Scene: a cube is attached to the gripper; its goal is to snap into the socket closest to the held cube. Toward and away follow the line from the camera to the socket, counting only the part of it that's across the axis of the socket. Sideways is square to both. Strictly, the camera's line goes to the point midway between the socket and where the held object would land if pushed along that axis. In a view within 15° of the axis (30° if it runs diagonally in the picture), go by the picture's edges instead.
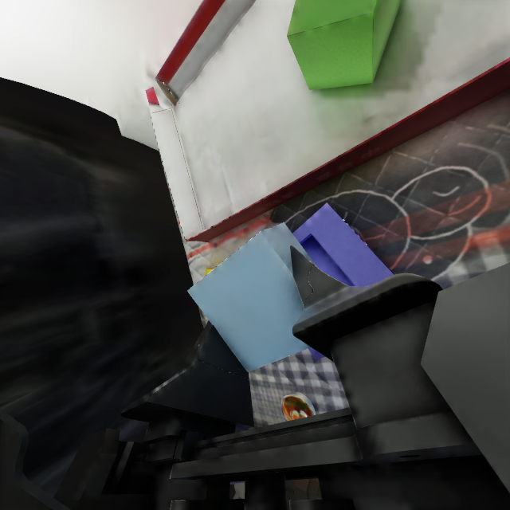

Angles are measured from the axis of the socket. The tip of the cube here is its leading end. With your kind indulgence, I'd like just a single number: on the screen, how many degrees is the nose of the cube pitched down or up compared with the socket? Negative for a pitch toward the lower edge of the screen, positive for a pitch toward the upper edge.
+14.4°
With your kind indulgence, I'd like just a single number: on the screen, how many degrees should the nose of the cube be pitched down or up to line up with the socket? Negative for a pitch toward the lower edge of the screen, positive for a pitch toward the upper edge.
-14.4°
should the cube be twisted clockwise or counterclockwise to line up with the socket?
counterclockwise
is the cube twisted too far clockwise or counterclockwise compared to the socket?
clockwise
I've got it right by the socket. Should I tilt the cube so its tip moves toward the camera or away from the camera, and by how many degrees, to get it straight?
Tip toward the camera, 7.1°
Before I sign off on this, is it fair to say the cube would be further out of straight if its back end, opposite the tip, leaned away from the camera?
No
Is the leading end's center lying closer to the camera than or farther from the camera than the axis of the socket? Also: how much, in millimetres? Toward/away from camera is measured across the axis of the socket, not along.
farther, 4.5 mm
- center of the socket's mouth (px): (306, 278)
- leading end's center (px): (277, 273)
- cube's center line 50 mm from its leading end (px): (258, 302)
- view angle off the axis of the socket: 20.3°
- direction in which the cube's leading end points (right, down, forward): [0.33, -0.24, 0.91]
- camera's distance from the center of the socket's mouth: 18.7 cm
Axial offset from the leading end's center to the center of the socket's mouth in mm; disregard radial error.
Unclear from this far: probably 35 to 55 mm. A closer look would settle it.
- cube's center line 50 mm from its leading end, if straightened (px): (240, 287)
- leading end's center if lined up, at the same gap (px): (290, 287)
